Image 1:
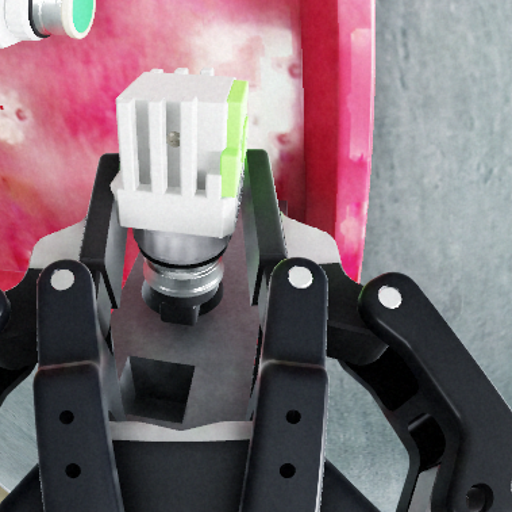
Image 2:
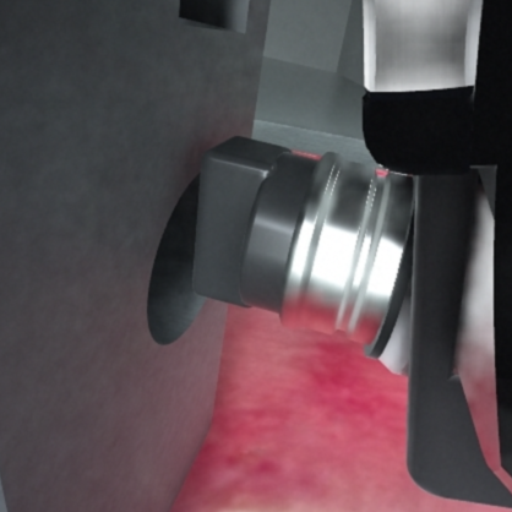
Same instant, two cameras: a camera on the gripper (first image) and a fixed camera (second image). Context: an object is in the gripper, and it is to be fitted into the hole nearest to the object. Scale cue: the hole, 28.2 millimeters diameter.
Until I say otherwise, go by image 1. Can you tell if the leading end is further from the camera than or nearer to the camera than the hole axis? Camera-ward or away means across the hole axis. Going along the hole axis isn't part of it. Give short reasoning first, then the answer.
Image 1: leading end at [184, 302], hole at [182, 289]
Image 2: leading end at [210, 213], hole at [197, 254]
Let g be the gap along the axis, d the offset away from image 1's camera, and s the offset to the right in image 1
s ≈ 0.4 mm
In image 1 it looks -4.3 mm out along the axis: 0.74 g + 0.68 d = -4.3
In image 2 it looks -6.0 mm across the axis (down is positive): 0.7 d + 0.71 s = -6.0
Solving: g = 2.4 mm, d = -9.0 mm
Final answer: nearer

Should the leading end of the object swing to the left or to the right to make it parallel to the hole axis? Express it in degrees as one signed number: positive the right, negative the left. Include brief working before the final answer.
Leading end at [184, 302]
50 mm back along its center line: [181, 163]
If it were straight, that would be at [181, 162]
The difference has a component of 0.4 px to the right
At about 3.84 px/mm, that's 0.4 / 3.84 = 0.1 mm
Its tail end leans asin(0.1 / 50) = 0° that way
Final answer: 0

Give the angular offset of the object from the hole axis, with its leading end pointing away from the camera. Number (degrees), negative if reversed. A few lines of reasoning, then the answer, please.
If it were straight, the object would be seen about 46° from end-on
It's seen about 45° from end-on
Its tail end leans 46 - 45 = 1° nearer to the camera, so its leading end points further from the camera
Final answer: 1
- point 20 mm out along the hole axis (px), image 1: [181, 242]
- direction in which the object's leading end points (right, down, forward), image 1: [-0.03, 0.87, 0.50]
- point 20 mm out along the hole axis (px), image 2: [321, 288]
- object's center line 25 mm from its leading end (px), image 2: [384, 258]
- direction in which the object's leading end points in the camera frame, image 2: [-0.97, -0.25, 0.07]
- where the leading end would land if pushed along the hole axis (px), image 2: [195, 209]
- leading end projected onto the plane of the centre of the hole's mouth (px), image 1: [184, 307]

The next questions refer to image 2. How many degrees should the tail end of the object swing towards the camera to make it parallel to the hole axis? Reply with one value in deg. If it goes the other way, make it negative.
-1

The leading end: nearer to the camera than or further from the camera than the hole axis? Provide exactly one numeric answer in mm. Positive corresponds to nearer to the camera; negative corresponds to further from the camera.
6.3

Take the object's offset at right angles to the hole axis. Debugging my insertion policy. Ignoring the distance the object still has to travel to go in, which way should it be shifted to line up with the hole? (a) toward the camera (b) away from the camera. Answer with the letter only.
b
